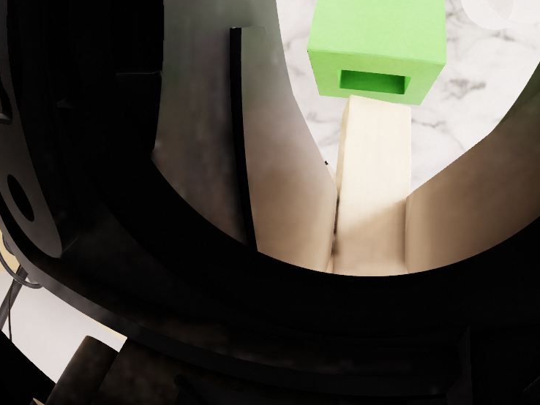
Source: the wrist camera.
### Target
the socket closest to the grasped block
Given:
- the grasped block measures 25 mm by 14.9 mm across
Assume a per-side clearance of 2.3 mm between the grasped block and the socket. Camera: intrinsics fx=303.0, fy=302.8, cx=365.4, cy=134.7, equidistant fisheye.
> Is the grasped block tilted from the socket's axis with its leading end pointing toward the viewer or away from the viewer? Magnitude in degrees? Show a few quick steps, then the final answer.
If it were straight, the grasped block would be seen about 71° from end-on
It's seen about 58° from end-on
Its tail end leans 71 - 58 = 13° toward the viewer, so its leading end points away from the viewer
Answer: Away, 13°
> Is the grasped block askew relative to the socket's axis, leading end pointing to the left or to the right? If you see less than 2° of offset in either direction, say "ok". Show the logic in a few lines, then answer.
Leading end at (375, 109)
50 mm back along its center line: (368, 233)
If it were straight, that would be at (364, 234)
The difference has a component of 3.3 px to the right
At about 2.76 px/mm, that's 3.3 / 2.76 = 1.2 mm
Its tail end leans asin(1.2 / 50) = 1° that way, so its leading end points to the left
Answer: ok
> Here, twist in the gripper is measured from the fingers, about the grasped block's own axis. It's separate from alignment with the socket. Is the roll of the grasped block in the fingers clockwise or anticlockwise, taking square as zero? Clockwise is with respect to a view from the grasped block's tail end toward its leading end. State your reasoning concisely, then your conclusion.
Across its leading end, its midline runs from (346, 103) to (404, 114)
Square in the fingers, that would run from (345, 106) to (406, 111)
So it's rolled about 12° clockwise
Answer: Clockwise
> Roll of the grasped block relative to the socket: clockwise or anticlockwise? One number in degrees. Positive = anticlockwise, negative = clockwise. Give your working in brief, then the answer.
Across its leading end, its midline runs from (346, 103) to (404, 114)
Matched to the socket, that would run from (345, 106) to (406, 111)
So it's rolled about 12° clockwise
Answer: -12
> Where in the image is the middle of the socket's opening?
(372, 82)
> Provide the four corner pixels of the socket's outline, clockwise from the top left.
(336, 69), (411, 77), (404, 94), (338, 88)
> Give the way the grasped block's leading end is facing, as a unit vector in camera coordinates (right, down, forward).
[0.06, -0.89, 0.45]
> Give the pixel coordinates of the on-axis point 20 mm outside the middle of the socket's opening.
(368, 128)
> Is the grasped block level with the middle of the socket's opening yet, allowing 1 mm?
No
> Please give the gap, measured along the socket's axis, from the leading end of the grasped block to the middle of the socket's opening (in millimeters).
11.6 mm
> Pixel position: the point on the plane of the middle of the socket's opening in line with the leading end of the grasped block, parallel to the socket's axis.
(378, 83)
